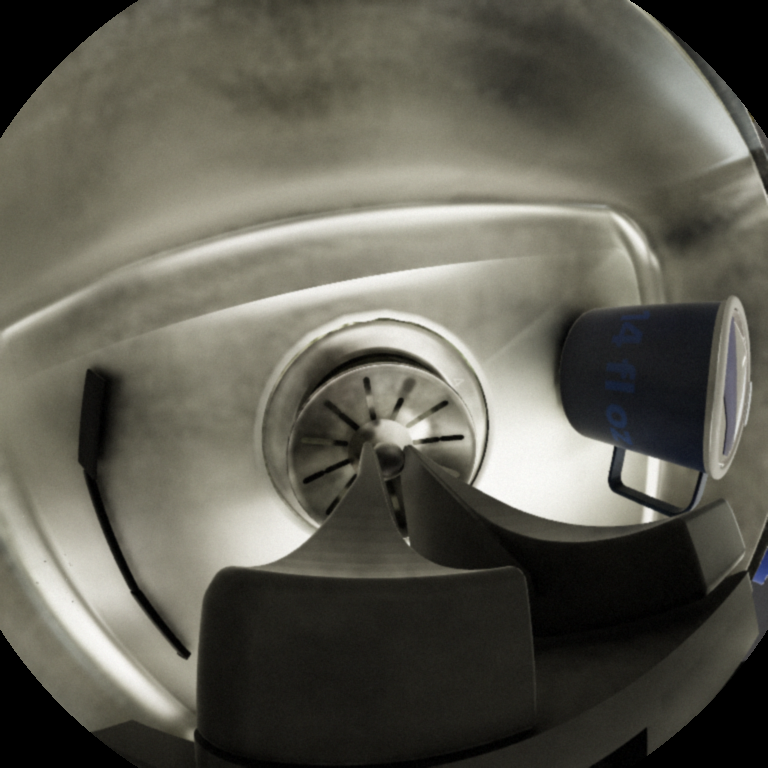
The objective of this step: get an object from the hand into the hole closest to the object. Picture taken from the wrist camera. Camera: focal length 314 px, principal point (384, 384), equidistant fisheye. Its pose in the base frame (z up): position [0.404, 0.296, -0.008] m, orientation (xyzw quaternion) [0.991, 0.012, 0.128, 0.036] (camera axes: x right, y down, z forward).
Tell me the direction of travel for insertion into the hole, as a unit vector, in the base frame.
[0.00, 0.00, -1.00]
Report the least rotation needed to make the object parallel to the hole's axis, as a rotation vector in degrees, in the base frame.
[-4, 5, 0]
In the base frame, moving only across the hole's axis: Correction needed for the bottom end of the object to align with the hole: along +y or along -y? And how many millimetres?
2 mm +y
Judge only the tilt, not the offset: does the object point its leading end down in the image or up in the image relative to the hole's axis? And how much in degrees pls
3.5 degrees up
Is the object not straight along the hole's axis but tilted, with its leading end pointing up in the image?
yes
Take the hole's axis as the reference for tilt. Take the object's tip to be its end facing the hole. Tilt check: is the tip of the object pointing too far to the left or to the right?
right
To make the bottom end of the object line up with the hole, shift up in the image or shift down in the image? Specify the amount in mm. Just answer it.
2 mm up
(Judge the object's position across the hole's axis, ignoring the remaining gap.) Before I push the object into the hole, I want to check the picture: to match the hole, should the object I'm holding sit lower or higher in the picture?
higher
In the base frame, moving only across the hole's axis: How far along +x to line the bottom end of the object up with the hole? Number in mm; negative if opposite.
4
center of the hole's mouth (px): (386, 441)
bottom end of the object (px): (380, 449)
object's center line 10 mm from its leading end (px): (383, 457)
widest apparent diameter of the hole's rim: 240 px
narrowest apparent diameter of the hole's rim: 225 px
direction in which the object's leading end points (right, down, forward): [-0.17, -0.14, 0.98]
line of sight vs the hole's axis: 21.0 degrees
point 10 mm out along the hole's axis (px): (391, 446)
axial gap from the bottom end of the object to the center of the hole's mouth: 5 mm
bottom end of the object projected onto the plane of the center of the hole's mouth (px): (377, 446)
